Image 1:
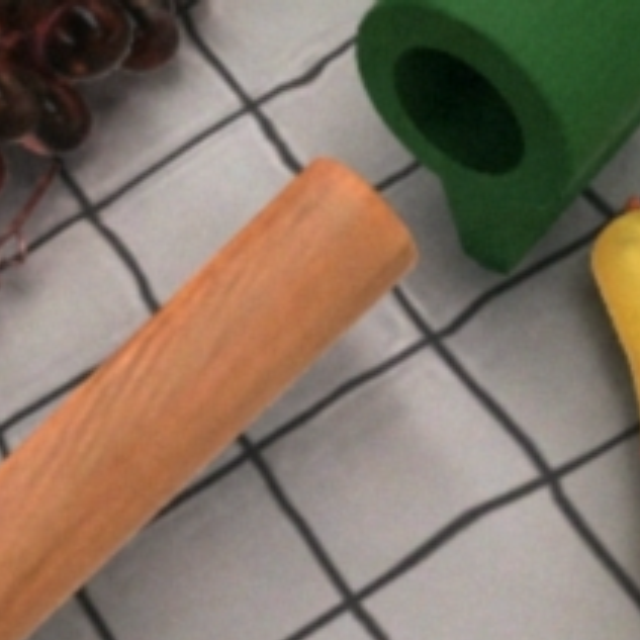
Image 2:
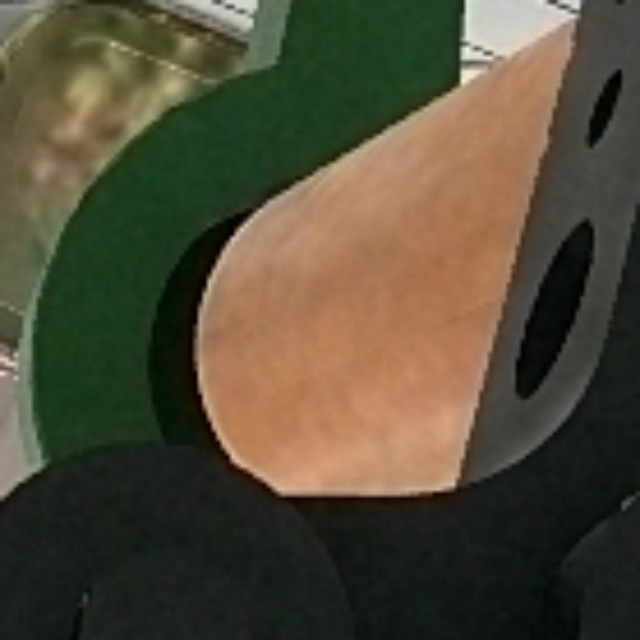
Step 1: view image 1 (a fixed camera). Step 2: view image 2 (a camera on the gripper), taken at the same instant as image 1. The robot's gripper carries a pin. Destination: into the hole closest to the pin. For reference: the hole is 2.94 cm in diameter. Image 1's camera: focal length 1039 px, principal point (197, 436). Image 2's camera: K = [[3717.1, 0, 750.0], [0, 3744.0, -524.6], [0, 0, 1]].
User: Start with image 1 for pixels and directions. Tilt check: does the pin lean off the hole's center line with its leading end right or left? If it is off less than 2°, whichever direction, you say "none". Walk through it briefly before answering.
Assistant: Leading end at (368, 208)
50 mm back along its center line: (166, 404)
If it were straight, that would be at (180, 413)
The difference has a component of 17.1 px left
At about 5.71 px/mm, that's 17.1 / 5.71 = 3.0 mm
Its rear end leans asin(3.0 / 50) = 3° that way, so its leading end points right
Final answer: Right
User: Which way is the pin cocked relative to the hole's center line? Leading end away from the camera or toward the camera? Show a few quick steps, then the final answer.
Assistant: If it were straight, the pin would be seen about 67° from end-on
It's seen about 76° from end-on
Its rear end leans 76 - 67 = 9° away from the camera, so its leading end points toward the camera
Final answer: Toward
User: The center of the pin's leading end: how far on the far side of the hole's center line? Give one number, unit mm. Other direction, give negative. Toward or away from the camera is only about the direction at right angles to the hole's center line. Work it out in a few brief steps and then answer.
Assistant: Leading end at (368, 208), hole at (456, 113)
Gap along the axis ≈ 24.6 mm
Pushed straight in, it lands at (456, 113)
Its miss has a component of 0.2 px toward the camera
Scale that way ≈ 2.89 px/mm
Offset = 0.2 / 2.89 = 0.1 mm
Final answer: -0.1
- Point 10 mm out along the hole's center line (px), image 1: (421, 151)
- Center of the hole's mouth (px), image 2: (330, 358)
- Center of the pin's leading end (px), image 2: (362, 348)
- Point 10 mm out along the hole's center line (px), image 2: (343, 354)
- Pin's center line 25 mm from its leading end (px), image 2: (454, 309)
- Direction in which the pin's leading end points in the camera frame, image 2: [-0.35, 0.31, 0.88]
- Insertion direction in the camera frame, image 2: [-0.21, 0.25, 0.94]
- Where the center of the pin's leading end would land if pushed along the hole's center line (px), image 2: (329, 358)
